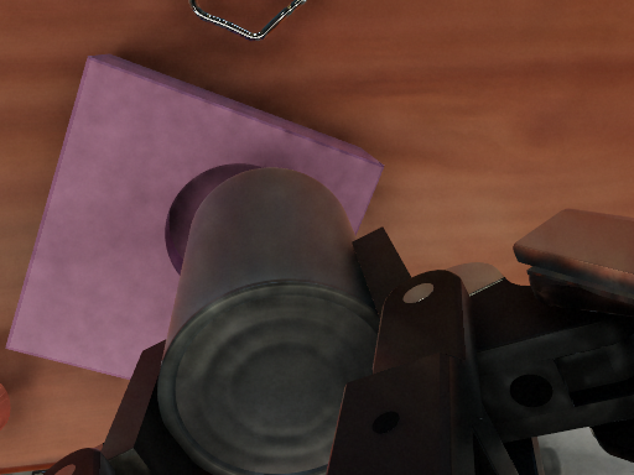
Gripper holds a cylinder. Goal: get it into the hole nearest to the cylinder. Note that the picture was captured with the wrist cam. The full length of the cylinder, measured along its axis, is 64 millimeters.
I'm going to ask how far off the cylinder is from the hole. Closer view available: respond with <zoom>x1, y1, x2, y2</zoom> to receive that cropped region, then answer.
<zoom>40, 40, 420, 420</zoom>
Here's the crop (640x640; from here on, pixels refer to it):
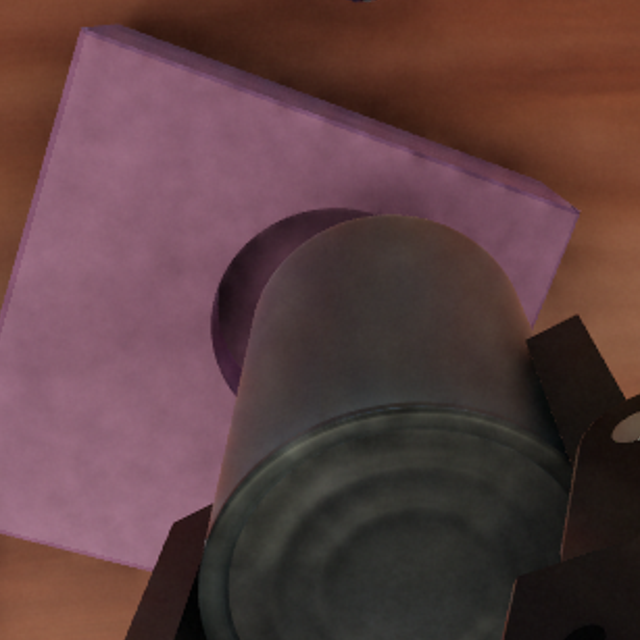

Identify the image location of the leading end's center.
(390, 344)

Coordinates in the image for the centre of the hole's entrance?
(336, 329)

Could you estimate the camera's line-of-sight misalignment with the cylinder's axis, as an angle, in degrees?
24

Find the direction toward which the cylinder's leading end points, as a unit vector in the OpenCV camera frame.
[-0.11, -0.39, 0.91]

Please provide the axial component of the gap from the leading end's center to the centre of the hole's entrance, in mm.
24.6

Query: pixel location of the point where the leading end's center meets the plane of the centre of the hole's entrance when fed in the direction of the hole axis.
(379, 302)

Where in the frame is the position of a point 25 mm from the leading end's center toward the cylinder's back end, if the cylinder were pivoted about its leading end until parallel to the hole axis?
(404, 401)

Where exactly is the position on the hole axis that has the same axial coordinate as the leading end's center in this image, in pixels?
(340, 374)

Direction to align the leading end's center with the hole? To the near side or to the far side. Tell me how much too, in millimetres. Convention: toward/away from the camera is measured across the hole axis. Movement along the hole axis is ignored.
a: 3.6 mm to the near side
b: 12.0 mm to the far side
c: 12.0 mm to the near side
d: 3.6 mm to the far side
d

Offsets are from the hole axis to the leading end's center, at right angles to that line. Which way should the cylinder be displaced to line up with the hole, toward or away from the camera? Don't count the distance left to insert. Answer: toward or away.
away

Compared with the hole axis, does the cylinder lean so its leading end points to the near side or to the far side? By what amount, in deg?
6° to the near side

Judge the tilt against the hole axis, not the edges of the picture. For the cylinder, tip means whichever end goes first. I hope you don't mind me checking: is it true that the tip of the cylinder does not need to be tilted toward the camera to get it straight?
Yes
